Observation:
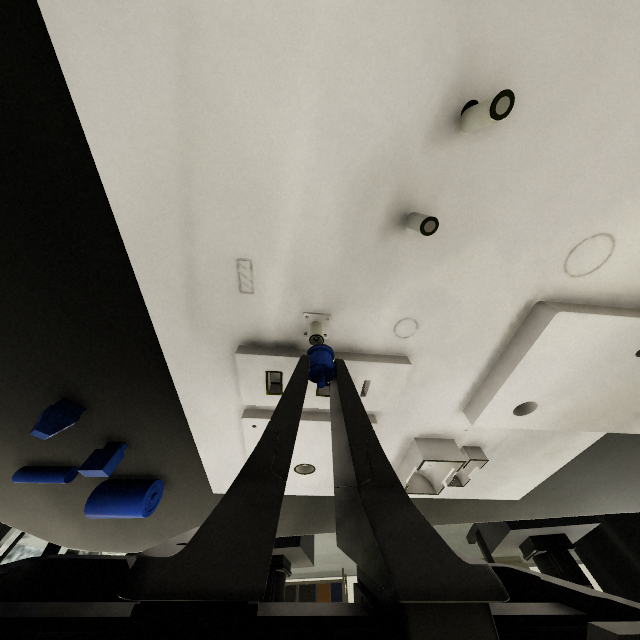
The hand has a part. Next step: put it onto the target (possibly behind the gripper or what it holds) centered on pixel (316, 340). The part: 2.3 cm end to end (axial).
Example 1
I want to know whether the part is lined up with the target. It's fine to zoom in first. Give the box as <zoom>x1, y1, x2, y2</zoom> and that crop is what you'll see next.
<zoom>270, 310, 370, 410</zoom>
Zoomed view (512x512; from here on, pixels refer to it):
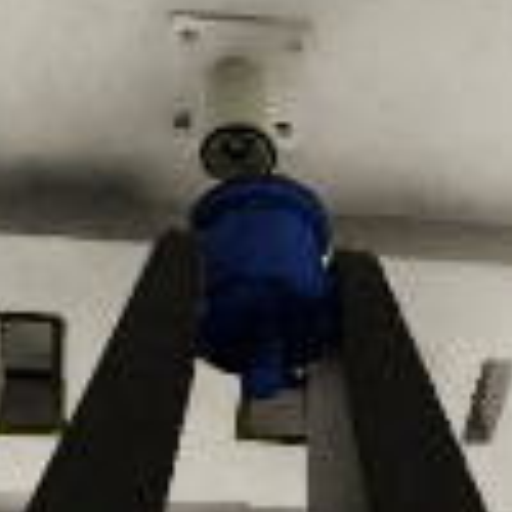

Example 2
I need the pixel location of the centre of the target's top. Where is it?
(238, 158)

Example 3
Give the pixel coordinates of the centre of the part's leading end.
(257, 223)

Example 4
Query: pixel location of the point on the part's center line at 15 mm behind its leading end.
(260, 326)

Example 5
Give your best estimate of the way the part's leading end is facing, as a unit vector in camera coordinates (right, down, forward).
[-0.02, -0.51, 0.86]

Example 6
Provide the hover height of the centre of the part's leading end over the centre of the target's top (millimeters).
7.4

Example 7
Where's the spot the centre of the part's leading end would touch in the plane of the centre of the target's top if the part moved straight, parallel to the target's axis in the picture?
(256, 180)

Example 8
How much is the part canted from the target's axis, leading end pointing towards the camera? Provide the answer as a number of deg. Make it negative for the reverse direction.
0

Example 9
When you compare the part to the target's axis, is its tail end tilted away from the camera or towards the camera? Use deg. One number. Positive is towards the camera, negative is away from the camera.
0

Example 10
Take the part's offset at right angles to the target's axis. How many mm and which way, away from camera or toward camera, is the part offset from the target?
3.2 mm away from the camera.

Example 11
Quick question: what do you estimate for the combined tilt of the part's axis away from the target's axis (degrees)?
0
